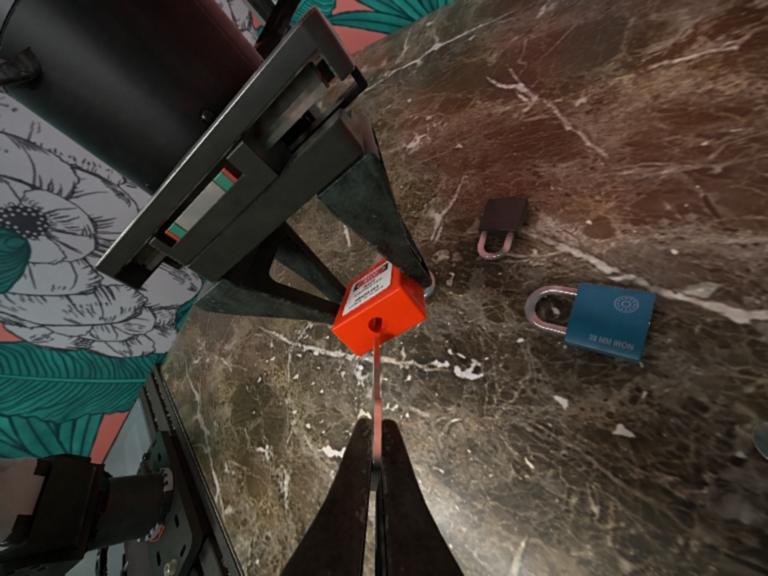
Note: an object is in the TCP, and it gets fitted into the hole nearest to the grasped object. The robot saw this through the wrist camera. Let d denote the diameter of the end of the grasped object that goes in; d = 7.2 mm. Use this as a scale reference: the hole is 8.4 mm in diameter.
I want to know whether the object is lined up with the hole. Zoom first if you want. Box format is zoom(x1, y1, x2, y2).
zoom(330, 300, 440, 410)
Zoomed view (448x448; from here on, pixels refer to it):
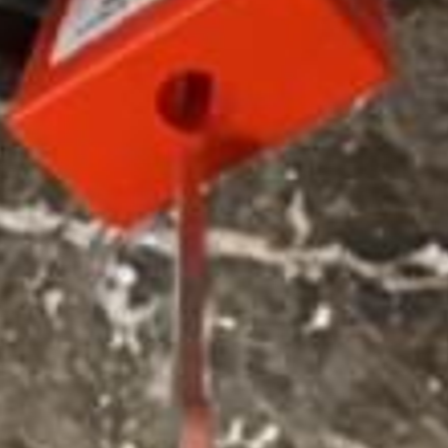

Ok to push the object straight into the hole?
No. Swing the object's back end 5° left and 3° closer to the camera, pivoting on its leading end. Shift the object 6 mm closer to the camera. Then push it straight in.
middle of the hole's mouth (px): [194, 102]
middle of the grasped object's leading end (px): [189, 157]
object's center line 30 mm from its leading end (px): [186, 400]
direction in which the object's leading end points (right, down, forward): [-0.01, -0.53, 0.85]
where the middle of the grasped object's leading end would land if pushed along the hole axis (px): [191, 144]
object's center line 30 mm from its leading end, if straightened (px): [158, 386]
